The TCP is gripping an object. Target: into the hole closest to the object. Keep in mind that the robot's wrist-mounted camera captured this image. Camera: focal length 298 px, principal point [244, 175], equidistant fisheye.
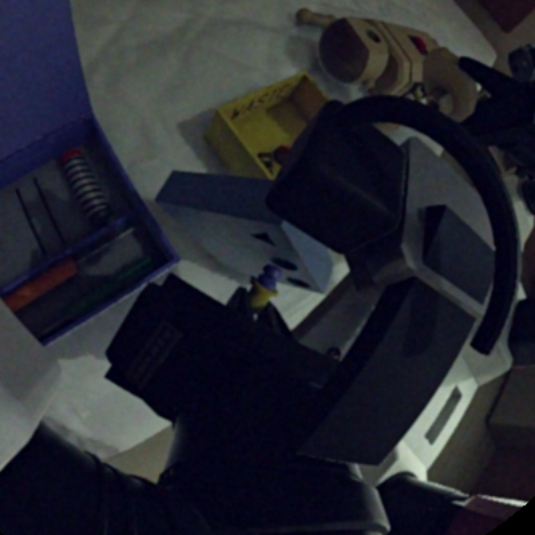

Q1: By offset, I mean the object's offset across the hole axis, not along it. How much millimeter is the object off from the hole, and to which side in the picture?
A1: 4.1 mm to the left
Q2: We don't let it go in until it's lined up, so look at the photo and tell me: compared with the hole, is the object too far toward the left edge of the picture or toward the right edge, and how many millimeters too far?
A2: Toward the left edge, 4.1 mm
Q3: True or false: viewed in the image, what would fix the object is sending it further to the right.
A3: True
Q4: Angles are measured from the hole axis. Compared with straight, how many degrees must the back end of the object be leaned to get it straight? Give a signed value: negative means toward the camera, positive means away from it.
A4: -24.5°
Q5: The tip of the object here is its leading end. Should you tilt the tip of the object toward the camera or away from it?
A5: away
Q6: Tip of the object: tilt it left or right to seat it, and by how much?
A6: Left by 8.6°
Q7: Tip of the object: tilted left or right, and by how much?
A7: Right by 8.6°
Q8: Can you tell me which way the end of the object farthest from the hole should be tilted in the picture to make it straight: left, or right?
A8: Right
